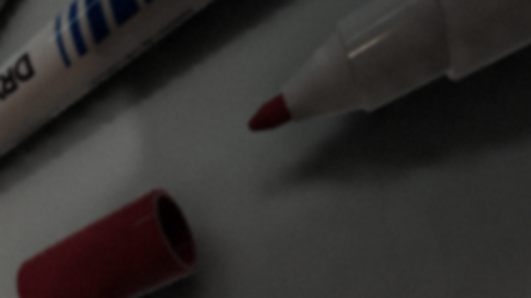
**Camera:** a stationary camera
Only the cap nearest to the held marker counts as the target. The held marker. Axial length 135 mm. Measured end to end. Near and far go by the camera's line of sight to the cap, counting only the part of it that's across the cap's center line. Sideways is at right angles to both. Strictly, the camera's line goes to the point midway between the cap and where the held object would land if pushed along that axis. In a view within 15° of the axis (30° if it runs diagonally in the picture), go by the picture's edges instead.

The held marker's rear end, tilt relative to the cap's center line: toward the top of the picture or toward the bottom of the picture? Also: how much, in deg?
0 deg
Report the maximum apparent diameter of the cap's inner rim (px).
75 px
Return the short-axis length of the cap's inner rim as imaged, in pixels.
25 px
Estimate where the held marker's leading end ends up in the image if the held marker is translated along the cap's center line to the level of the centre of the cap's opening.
(162, 176)
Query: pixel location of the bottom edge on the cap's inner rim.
(192, 263)
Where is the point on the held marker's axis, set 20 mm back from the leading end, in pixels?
(401, 41)
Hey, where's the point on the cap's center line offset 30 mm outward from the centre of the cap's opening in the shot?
(382, 131)
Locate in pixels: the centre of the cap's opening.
(176, 230)
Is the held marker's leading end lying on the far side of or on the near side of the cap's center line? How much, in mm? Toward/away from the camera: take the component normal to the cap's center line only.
Far side, 5 mm
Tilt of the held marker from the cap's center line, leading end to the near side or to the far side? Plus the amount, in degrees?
Far side, 3 deg
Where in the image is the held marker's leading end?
(248, 127)
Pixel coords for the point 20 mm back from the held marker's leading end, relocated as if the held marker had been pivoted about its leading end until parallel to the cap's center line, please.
(400, 42)
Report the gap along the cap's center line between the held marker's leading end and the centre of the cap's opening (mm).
15 mm
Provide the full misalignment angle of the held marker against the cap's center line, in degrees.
3 deg
